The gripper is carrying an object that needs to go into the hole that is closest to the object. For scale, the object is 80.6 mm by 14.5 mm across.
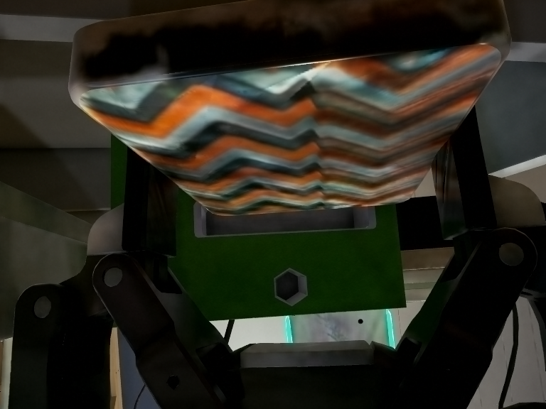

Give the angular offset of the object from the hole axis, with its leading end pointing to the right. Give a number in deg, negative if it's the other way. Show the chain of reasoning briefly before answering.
Leading end at (307, 194)
50 mm back along its center line: (297, 149)
If it were straight, that would be at (334, 163)
The difference has a component of 36.2 px to the left
At about 3.28 px/mm, that's 36.2 / 3.28 = 11.0 mm
Its tail end leans asin(11.0 / 50) = 13° that way, so its leading end points to the right
So: 13

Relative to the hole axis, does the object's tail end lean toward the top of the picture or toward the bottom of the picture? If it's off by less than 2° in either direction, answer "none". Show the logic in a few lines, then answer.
Leading end at (307, 194)
50 mm back along its center line: (297, 149)
If it were straight, that would be at (334, 163)
The difference has a component of 15.0 px toward the top of the picture
At about 3.21 px/mm, that's 15.0 / 3.21 = 4.7 mm
Its tail end leans asin(4.7 / 50) = 5° that way, so its leading end points toward the bottom of the picture
So: Up

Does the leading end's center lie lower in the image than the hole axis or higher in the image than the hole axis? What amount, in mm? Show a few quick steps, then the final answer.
Leading end at (307, 194), hole at (286, 214)
Gap along the axis ≈ 30.8 mm
Pushed straight in, it lands at (297, 206)
Its miss has a component of 8.8 px toward the top of the picture
Scale that way ≈ 1.99 px/mm
Offset = 8.8 / 1.99 = 4.4 mm
So: Higher, 4.4 mm

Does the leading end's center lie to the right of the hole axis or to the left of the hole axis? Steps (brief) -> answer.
Leading end at (307, 194), hole at (286, 214)
Gap along the axis ≈ 30.8 mm
Pushed straight in, it lands at (297, 206)
Its miss has a component of 11.4 px to the right
Scale that way ≈ 2.0 px/mm
Offset = 11.4 / 2.0 = 5.7 mm
So: Right

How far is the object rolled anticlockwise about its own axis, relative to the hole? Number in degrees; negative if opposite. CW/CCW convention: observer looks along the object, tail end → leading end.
-1

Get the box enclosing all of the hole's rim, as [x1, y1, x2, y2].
[201, 194, 369, 235]

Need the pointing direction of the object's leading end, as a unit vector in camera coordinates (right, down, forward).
[0.14, 0.25, 0.96]

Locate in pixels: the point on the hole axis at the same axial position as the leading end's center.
(294, 204)
